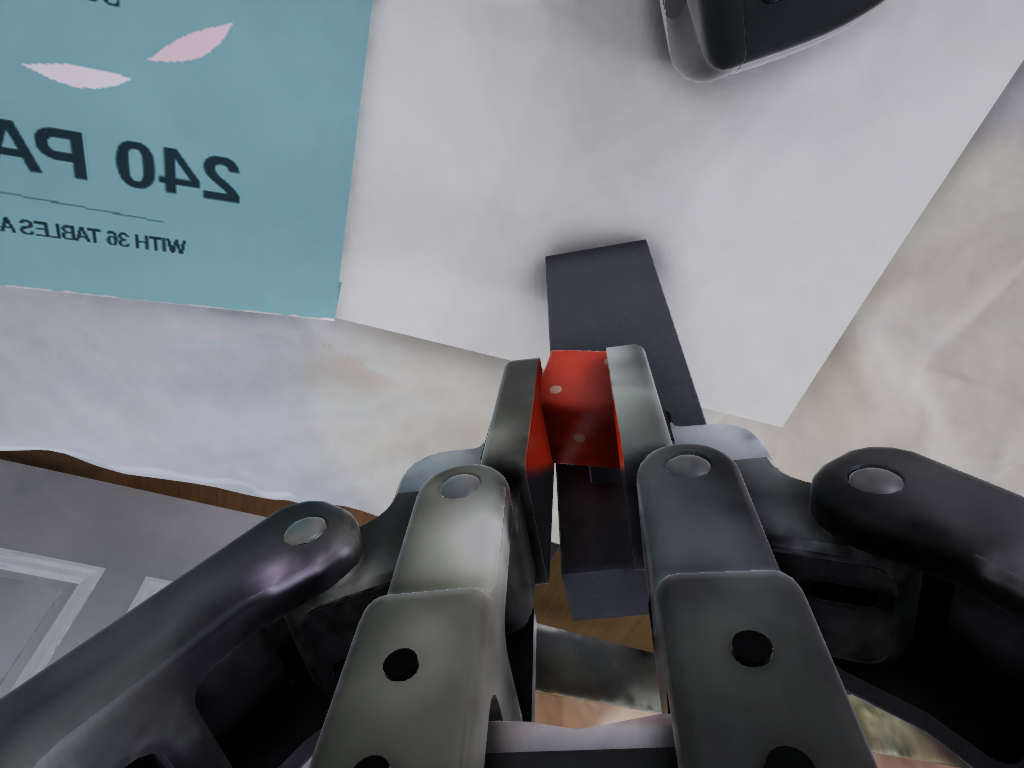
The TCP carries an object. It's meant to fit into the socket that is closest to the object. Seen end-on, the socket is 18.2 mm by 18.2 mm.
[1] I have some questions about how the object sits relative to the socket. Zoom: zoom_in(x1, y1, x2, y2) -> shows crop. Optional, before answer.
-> zoom_in(460, 320, 720, 580)
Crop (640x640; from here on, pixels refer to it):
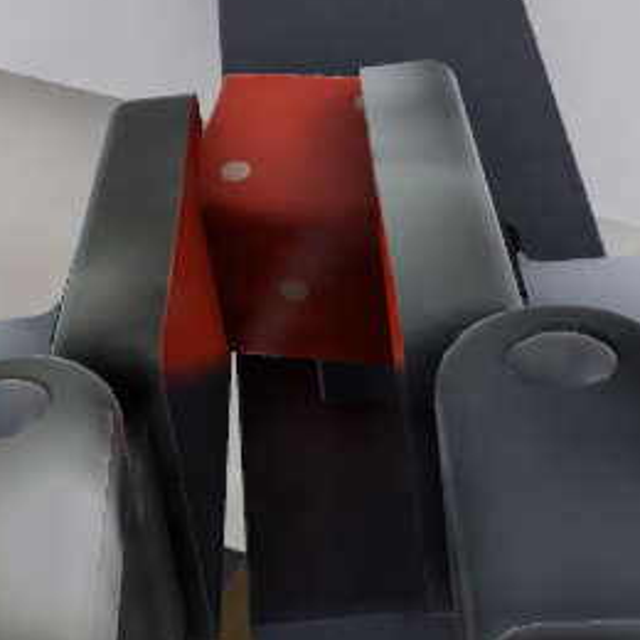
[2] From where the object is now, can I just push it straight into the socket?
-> No. Turn the object 15° anticlockwise, as seen from its rear end. Shift the object 7.6 mm to the right. Then guide it straight in.
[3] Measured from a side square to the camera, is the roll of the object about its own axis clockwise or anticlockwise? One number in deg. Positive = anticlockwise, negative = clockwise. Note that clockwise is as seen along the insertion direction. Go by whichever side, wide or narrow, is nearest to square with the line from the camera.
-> -16
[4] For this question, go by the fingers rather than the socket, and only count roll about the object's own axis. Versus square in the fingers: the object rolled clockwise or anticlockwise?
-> clockwise
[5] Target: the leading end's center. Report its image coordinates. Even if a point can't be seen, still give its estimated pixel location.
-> (324, 290)
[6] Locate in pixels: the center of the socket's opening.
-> (423, 309)
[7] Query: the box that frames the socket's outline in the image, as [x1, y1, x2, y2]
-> [303, 220, 558, 407]
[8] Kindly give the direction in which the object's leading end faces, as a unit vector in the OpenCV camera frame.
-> [0.17, 0.76, 0.63]
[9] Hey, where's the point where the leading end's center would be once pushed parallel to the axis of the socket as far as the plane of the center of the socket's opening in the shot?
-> (330, 326)
